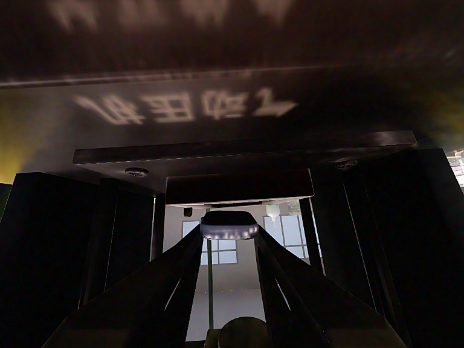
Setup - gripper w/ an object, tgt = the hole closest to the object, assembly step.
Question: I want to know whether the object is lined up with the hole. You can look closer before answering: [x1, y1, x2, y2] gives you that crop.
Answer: [140, 150, 320, 330]
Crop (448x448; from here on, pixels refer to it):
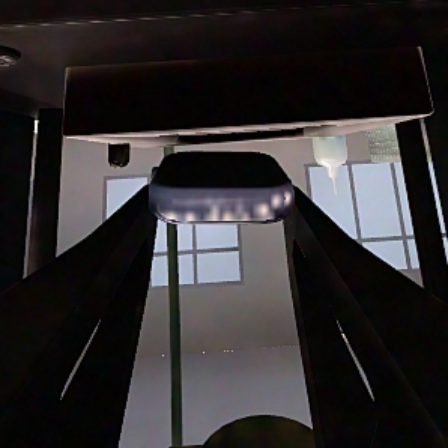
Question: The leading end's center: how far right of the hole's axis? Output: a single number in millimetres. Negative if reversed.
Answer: -7.6
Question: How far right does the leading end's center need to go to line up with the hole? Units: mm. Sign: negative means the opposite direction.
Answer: +7.6
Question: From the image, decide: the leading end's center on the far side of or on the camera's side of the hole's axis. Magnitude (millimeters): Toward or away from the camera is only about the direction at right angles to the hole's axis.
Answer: Unclear from this view: probably between 9.0 mm to the camera's side and 19.0 mm to the far side. I'd look again from closer, or from another side.
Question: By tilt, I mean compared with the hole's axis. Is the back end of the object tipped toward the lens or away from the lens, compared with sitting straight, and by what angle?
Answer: Away from the lens, 13.3°
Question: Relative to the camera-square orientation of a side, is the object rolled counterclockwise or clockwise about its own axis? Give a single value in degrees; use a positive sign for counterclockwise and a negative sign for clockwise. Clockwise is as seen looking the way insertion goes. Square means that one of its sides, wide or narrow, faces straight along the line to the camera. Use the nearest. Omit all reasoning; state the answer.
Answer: -1.7
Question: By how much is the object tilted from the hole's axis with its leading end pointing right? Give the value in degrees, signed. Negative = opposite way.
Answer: +4.4
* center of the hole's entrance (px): (243, 136)
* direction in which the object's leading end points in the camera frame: [0.02, -1.00, 0.03]
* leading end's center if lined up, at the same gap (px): (245, 164)
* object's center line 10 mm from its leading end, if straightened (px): (222, 200)
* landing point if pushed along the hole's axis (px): (219, 138)
